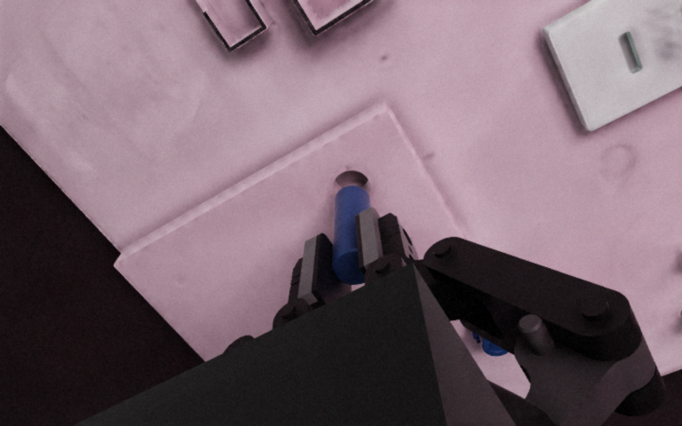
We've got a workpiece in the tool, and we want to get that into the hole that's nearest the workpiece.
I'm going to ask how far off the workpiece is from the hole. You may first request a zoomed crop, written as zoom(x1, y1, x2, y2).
zoom(260, 170, 390, 300)
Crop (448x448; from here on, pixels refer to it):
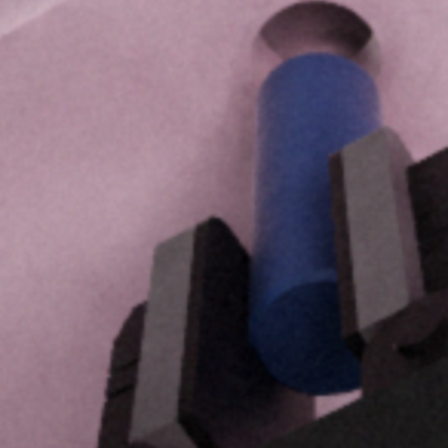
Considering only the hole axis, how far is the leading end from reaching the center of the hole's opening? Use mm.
8.8 mm
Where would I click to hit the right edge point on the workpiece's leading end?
(381, 106)
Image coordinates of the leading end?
(318, 106)
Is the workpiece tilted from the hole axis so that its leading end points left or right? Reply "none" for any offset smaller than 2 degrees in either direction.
none
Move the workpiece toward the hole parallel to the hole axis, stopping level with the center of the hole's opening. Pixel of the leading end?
(318, 73)
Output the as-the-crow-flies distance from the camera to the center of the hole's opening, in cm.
23.9 cm
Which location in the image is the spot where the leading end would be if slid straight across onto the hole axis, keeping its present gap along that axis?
(315, 93)
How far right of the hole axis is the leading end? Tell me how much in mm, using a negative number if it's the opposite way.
+0.4
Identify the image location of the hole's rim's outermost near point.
(316, 1)
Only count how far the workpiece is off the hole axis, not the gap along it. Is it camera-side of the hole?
No.
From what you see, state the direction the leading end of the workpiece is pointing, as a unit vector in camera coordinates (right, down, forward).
[0.00, -0.49, 0.87]
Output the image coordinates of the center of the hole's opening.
(315, 60)
